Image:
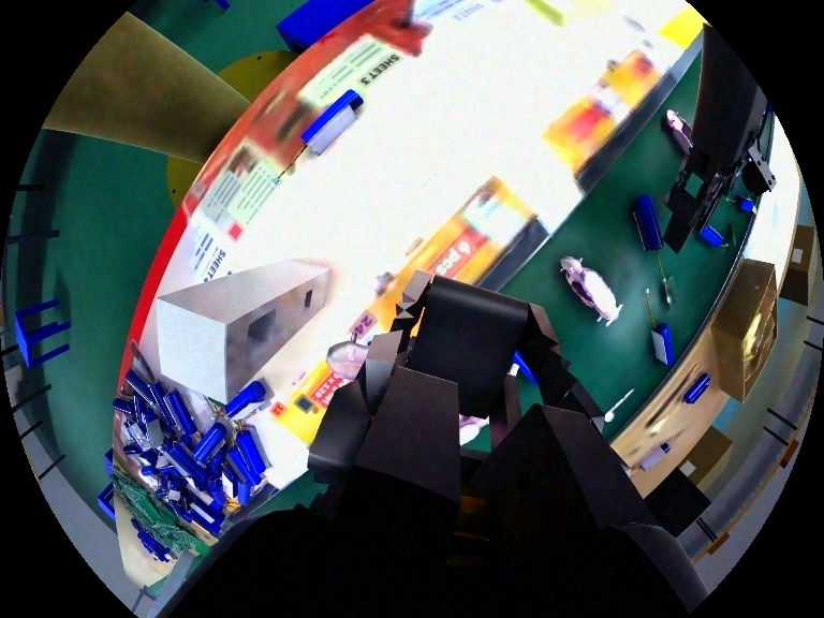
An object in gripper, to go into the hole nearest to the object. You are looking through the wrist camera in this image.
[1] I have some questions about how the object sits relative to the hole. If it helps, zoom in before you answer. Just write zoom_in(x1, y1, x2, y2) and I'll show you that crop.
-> zoom_in(160, 220, 360, 420)
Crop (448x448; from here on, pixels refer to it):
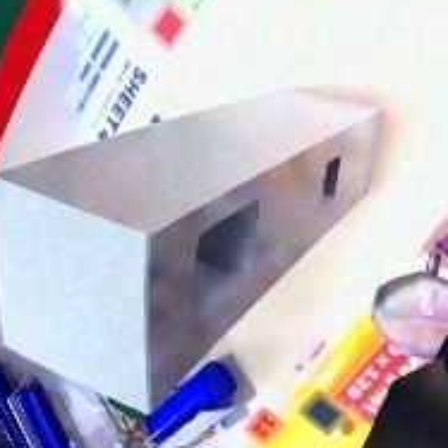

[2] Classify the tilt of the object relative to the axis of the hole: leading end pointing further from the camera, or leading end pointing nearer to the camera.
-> nearer

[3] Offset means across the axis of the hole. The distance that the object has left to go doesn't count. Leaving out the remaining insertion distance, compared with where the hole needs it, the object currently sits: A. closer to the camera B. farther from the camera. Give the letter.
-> A

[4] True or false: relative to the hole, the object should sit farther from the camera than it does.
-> True

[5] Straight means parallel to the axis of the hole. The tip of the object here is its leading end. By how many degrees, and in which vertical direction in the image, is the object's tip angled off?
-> 3.6° down

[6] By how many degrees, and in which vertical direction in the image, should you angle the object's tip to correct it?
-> 3.6° up

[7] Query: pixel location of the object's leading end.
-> [373, 302]

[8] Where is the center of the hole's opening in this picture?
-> [227, 258]

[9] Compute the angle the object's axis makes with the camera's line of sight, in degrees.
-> 87.6°

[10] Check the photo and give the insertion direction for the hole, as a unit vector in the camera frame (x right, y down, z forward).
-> [-0.96, -0.25, -0.09]

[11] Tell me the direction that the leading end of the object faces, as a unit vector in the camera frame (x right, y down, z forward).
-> [-0.95, -0.21, -0.21]

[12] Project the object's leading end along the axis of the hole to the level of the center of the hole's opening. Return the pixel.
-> [217, 254]
